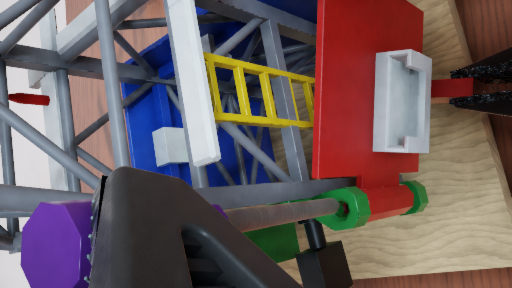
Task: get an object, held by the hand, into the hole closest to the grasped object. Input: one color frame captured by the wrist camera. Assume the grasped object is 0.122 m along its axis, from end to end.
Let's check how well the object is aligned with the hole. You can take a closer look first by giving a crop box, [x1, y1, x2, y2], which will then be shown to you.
[270, 150, 370, 250]
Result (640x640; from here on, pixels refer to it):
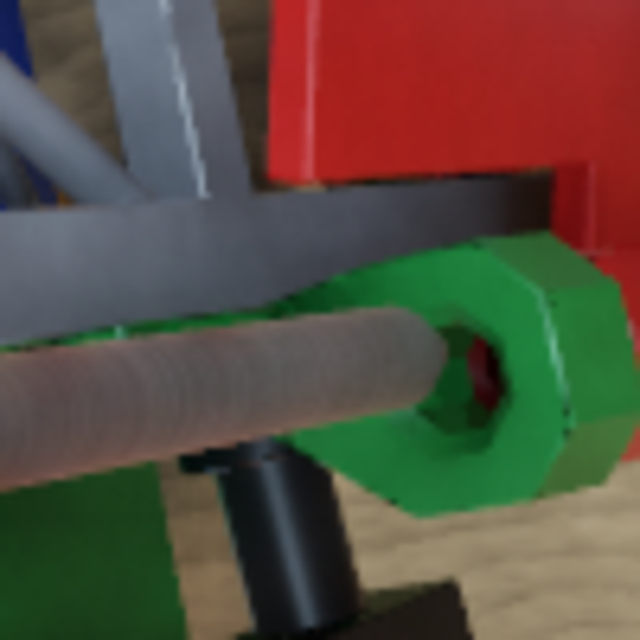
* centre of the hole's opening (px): [443, 381]
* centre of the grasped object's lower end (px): [430, 351]
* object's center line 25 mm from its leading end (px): [257, 379]
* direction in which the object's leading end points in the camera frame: [0.52, 0.05, 0.85]
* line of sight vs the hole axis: 31.1 degrees
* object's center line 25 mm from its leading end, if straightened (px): [189, 388]
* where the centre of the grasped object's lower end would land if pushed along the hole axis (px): [460, 346]
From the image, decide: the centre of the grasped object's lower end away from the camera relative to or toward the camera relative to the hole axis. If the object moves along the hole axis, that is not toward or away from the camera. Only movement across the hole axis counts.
toward
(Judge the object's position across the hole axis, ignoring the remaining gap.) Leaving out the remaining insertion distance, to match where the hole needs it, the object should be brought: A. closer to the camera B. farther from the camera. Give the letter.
B
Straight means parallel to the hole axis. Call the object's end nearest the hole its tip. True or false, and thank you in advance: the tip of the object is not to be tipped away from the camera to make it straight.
True
